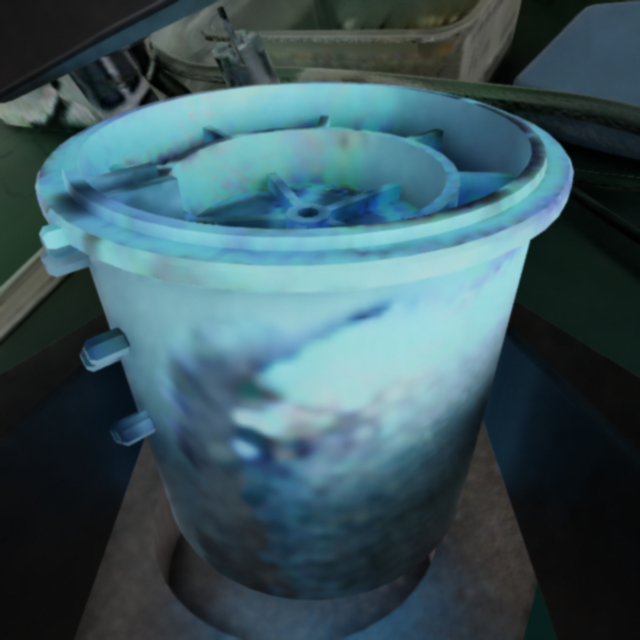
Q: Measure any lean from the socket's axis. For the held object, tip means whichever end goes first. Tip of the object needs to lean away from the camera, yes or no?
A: No
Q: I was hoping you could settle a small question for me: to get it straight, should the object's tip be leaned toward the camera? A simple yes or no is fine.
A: Yes
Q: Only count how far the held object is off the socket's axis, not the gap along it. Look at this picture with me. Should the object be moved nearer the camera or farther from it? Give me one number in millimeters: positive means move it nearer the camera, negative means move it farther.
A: -4 mm
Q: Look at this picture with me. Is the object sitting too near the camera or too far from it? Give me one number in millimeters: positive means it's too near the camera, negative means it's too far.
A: +4 mm
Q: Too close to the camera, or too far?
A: Too close.
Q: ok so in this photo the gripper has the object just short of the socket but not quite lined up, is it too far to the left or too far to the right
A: too far to the right
